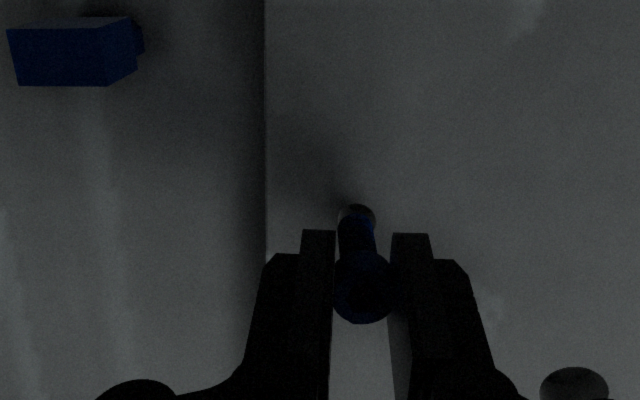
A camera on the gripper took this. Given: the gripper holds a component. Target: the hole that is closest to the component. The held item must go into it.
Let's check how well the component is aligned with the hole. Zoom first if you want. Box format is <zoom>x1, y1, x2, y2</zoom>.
<zoom>270, 150, 420, 300</zoom>
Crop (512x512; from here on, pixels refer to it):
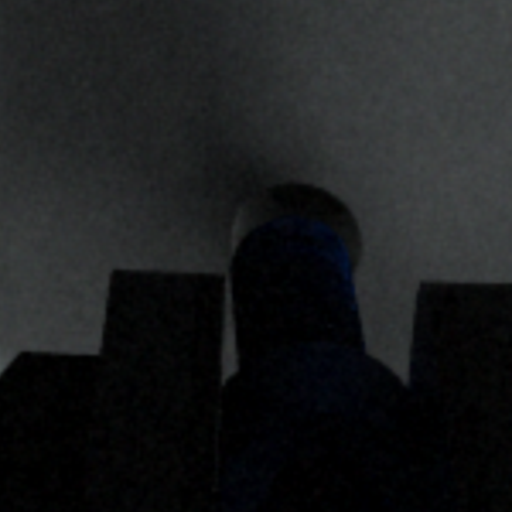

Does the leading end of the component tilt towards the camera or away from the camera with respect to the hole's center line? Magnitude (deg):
0 degrees

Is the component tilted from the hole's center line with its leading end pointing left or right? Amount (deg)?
10 degrees left

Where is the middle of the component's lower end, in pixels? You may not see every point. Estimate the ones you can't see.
(289, 267)

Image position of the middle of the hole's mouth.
(296, 243)

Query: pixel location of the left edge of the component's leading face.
(230, 258)

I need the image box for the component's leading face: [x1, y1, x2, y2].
[228, 213, 350, 319]

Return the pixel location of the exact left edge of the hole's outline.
(233, 228)

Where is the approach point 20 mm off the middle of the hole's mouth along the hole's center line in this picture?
(262, 383)

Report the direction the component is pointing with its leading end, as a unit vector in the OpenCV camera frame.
[-0.02, -0.45, 0.89]

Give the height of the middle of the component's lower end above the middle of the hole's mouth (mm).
4.7

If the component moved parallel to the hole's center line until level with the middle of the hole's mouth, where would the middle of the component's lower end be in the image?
(296, 237)

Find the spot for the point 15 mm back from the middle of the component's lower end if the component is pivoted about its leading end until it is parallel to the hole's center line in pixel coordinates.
(264, 375)
